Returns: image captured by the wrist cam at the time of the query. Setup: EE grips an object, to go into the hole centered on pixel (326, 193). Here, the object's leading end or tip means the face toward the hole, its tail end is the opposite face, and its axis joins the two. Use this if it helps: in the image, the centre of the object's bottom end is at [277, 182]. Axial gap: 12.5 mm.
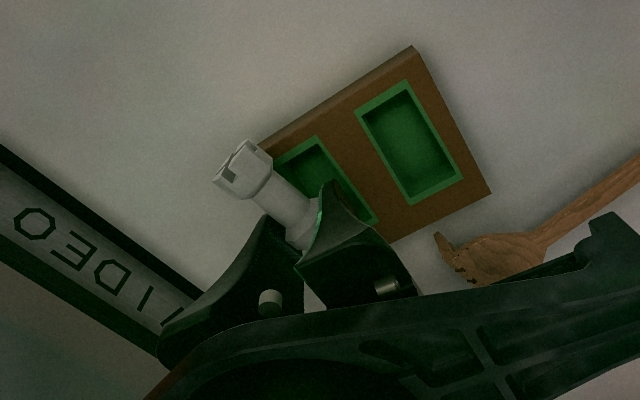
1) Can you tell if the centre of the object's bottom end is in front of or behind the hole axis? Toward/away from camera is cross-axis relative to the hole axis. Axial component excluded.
in front
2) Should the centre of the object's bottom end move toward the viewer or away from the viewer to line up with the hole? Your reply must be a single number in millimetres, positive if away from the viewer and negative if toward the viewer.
+9.5
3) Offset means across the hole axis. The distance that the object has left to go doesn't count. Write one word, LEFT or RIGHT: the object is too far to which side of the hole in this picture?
LEFT
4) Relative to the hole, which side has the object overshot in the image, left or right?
Left
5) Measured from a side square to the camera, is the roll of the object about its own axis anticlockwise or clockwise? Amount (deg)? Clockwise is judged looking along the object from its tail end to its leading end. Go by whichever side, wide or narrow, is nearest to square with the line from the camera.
30 degrees clockwise
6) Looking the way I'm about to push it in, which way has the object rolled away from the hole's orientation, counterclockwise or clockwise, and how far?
Counterclockwise, 13°.
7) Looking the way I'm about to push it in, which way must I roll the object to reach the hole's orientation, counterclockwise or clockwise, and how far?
Clockwise, 13°.
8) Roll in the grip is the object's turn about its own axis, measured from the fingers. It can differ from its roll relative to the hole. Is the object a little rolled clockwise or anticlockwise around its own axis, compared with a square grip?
anticlockwise
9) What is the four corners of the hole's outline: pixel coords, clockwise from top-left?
[276, 168], [319, 141], [372, 218], [331, 239]
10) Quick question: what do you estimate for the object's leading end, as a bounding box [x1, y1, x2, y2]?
[230, 143, 323, 222]
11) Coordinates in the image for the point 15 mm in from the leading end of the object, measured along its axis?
[274, 200]
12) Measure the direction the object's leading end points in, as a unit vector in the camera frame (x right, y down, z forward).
[0.01, -0.51, 0.86]
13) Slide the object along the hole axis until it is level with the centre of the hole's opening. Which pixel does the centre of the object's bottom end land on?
[281, 169]
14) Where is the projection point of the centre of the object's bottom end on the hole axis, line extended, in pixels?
[325, 207]
